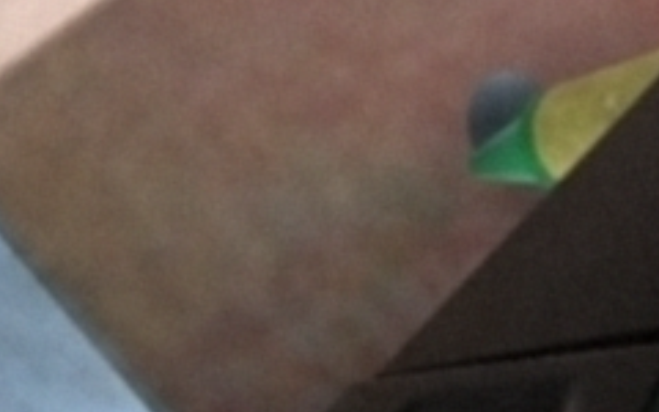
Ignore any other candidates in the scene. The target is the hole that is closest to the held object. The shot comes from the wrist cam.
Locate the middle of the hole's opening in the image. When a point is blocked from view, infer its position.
(514, 126)
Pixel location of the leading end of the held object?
(478, 165)
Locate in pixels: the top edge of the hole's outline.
(497, 73)
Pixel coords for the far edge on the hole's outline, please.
(557, 112)
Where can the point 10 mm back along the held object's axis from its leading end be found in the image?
(547, 144)
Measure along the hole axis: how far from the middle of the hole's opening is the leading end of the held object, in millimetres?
4 mm
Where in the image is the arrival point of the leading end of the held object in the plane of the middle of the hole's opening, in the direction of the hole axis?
(455, 172)
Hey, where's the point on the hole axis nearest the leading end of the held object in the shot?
(537, 118)
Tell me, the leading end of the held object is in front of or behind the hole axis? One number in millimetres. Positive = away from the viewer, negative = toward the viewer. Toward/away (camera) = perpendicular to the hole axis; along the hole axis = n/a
-7
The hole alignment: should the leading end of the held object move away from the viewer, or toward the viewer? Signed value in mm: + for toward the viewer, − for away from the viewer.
-7
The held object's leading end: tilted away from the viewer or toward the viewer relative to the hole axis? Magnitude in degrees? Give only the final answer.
1 deg toward
